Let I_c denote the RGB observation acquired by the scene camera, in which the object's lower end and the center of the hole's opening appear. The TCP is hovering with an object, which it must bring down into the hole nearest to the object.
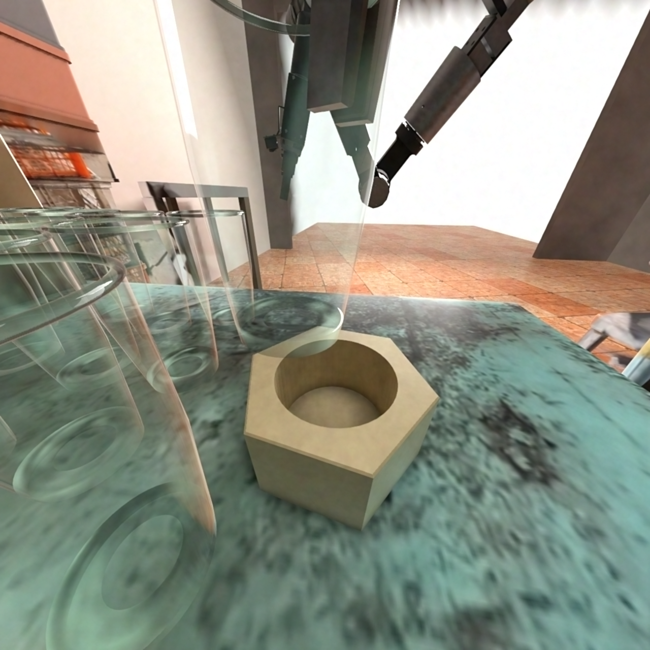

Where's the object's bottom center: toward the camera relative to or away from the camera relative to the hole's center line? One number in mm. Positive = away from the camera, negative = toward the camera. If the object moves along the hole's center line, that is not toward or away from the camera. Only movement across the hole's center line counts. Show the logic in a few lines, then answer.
Bottom at (291, 329), hole at (335, 373)
Gap along the axis ≈ 21.9 mm
Pushed straight in, it lands at (294, 365)
Its miss has a component of 9.4 px away from the camera
Scale that way ≈ 1.36 px/mm
Offset = 9.4 / 1.36 = 6.9 mm
Answer: 6.9

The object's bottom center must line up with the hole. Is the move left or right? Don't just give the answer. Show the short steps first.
Bottom at (291, 329), hole at (335, 373)
Gap along the axis ≈ 21.9 mm
Pushed straight in, it lands at (294, 365)
Its miss has a component of 40.8 px left
Scale that way ≈ 1.99 px/mm
Offset = 40.8 / 1.99 = 20.5 mm
Answer: Right

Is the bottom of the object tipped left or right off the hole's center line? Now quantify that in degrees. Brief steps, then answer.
Bottom at (291, 329)
50 mm back along its center line: (286, 206)
If it were straight, that would be at (280, 206)
The difference has a component of 5.8 px right
At about 2.87 px/mm, that's 5.8 / 2.87 = 2.0 mm
Its back end leans asin(2.0 / 50) = 2° that way, so its bottom points left
Answer: Left, 2 deg

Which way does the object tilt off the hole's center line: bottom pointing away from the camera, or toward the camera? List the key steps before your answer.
If it were straight, the object would be seen about 59° from end-on
It's seen about 61° from end-on
Its back end leans 61 - 59 = 2° away from the camera, so its bottom points toward the camera
Answer: Toward
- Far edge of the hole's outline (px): (330, 339)
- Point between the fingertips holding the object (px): (341, 112)
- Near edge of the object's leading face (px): (286, 358)
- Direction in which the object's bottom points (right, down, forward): [-0.04, 0.88, 0.47]
